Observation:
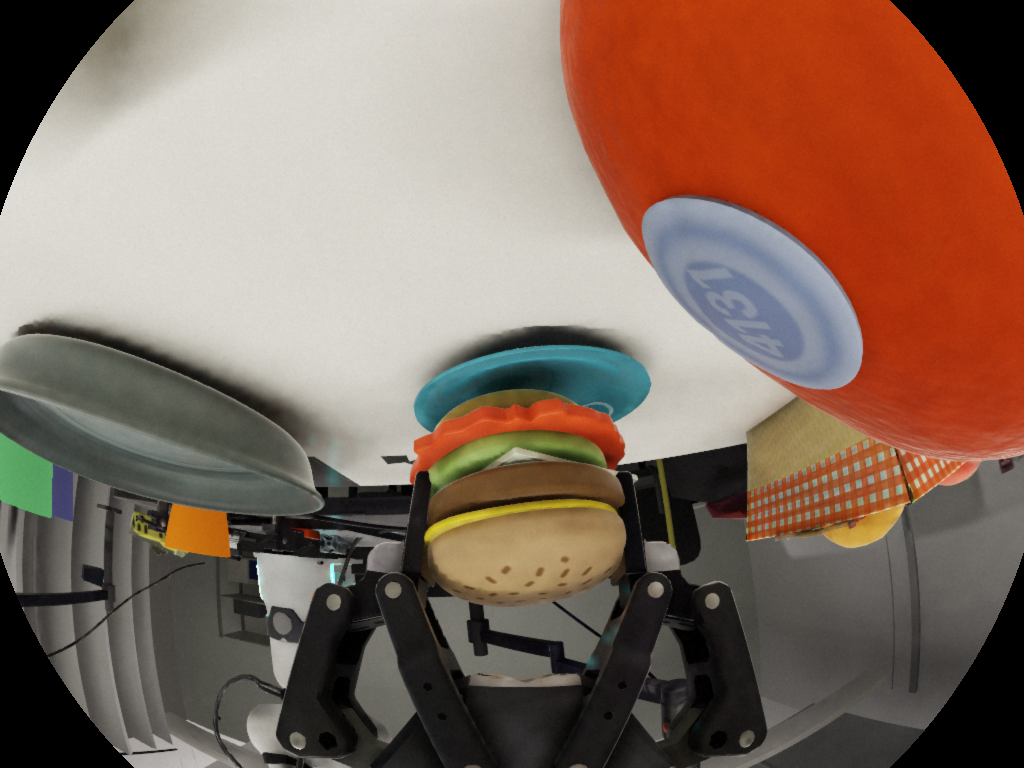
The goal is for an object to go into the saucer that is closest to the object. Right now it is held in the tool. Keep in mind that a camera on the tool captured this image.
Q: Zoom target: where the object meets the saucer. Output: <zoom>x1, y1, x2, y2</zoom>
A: <zoom>270, 290, 700, 720</zoom>
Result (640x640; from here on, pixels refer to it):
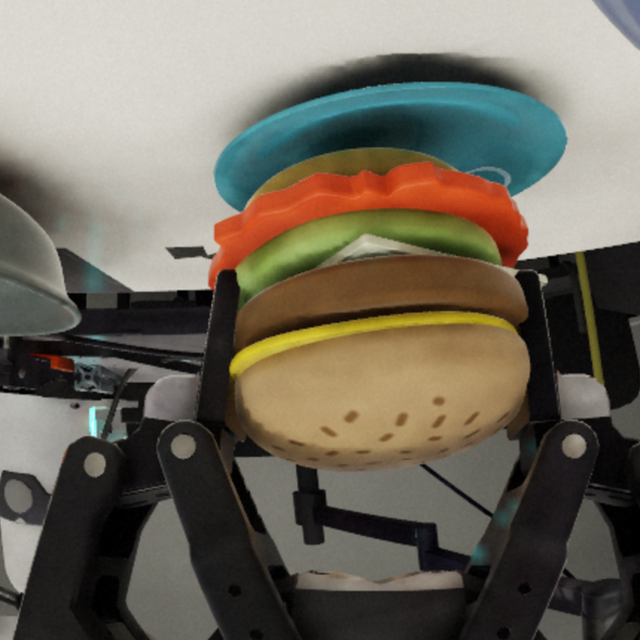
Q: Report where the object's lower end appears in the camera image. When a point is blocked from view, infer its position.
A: (358, 214)
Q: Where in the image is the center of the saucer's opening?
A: (396, 178)
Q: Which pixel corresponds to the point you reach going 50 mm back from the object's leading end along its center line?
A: (382, 398)
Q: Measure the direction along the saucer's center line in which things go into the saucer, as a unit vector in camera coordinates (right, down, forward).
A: [-0.10, -0.89, 0.44]
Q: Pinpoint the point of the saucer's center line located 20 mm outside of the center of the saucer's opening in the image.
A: (405, 247)
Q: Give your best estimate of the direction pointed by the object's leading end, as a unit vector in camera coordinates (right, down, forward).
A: [-0.11, -0.75, 0.65]
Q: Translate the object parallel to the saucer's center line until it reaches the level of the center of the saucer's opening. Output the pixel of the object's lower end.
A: (355, 178)
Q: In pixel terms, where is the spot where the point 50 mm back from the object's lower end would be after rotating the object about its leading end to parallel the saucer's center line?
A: (379, 404)
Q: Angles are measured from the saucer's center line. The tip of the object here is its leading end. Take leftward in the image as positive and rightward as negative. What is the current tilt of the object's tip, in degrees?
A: 1.7°
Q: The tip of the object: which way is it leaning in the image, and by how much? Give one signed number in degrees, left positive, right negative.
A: 1.7°
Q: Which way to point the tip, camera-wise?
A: Toward the camera.
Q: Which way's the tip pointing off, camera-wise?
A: Away from the camera.
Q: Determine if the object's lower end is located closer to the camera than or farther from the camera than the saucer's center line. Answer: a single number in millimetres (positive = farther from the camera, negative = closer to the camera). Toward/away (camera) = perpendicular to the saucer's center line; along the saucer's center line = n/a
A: -3.7
